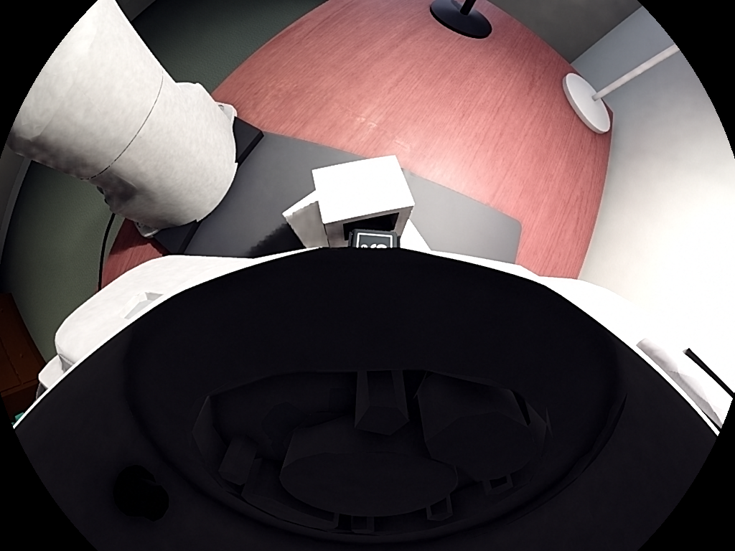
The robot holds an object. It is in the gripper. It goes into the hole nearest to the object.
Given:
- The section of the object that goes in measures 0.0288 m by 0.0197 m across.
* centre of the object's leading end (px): (374, 238)
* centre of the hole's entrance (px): (370, 227)
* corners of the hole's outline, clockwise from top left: (342, 223), (399, 212), (394, 230), (344, 240)
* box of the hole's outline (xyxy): [342, 212, 399, 240]
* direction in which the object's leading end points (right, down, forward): [0.05, -0.87, 0.50]
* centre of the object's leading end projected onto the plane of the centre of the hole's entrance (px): (370, 227)
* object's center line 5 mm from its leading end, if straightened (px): (376, 245)
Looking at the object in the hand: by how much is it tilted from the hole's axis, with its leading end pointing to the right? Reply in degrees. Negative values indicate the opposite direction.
15
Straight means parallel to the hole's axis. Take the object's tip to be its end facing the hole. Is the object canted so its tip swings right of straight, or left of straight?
Right
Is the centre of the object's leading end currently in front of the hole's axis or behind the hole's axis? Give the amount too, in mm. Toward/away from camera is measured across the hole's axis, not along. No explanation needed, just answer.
0.1 mm behind
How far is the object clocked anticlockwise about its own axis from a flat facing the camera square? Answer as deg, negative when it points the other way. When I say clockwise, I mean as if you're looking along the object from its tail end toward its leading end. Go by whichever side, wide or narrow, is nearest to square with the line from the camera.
-2
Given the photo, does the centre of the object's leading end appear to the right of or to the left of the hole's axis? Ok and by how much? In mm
0.1 mm right
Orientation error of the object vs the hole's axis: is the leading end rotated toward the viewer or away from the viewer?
away
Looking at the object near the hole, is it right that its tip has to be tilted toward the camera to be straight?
Yes
